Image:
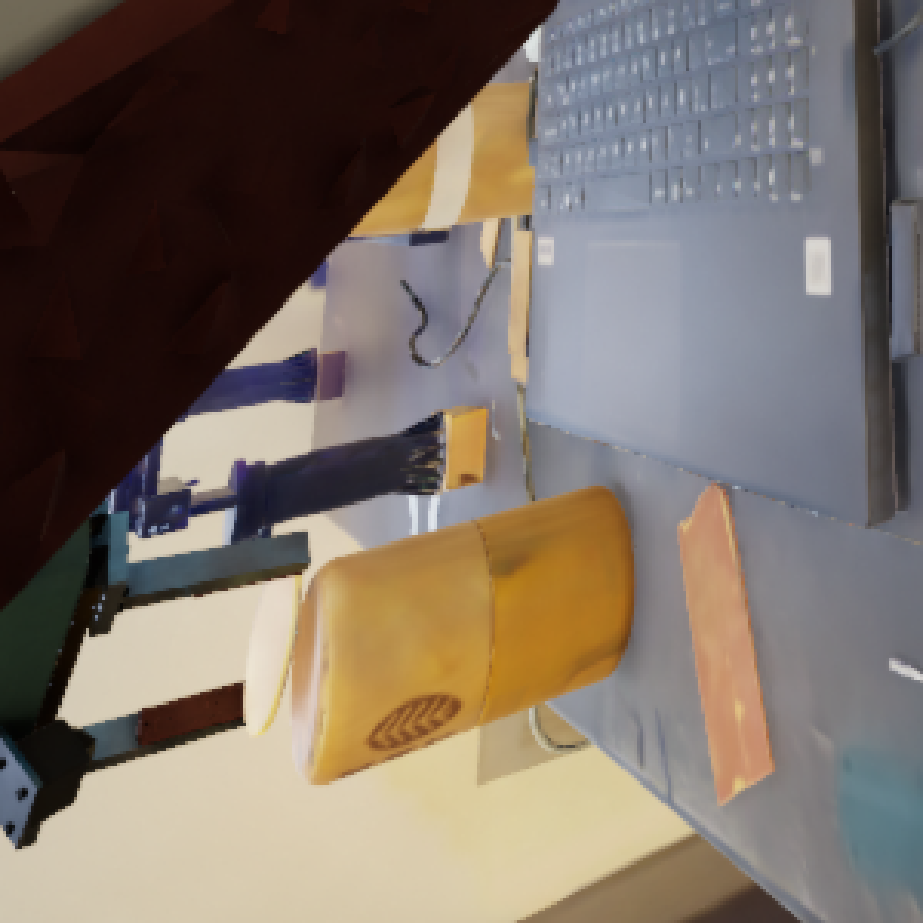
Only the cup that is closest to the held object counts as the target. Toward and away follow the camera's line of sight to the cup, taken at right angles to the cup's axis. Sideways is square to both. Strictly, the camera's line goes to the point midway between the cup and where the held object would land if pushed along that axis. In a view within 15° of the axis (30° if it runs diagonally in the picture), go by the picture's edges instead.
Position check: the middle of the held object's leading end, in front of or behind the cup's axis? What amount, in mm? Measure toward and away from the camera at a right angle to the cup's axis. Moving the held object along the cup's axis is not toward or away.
Can't tell exactly from this view: probably between 4.0 mm behind and 34.0 mm behind. A closer look or another angle would help.
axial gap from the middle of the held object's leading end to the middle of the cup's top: 8.8 mm

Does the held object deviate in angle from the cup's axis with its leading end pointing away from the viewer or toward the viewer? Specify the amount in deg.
4.0° away

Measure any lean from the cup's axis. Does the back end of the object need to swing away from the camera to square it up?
Yes
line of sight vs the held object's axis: 78.4°
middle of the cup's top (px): (304, 675)
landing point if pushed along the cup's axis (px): (300, 628)

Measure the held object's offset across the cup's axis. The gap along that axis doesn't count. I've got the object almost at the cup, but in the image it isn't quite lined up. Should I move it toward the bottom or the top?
bottom

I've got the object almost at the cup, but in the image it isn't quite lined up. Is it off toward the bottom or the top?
top

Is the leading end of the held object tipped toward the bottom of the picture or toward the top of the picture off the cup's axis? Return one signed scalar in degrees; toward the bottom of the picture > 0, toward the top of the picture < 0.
5.2

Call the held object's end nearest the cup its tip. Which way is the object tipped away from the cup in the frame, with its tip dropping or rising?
dropping
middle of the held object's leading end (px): (276, 635)
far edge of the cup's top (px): (290, 679)
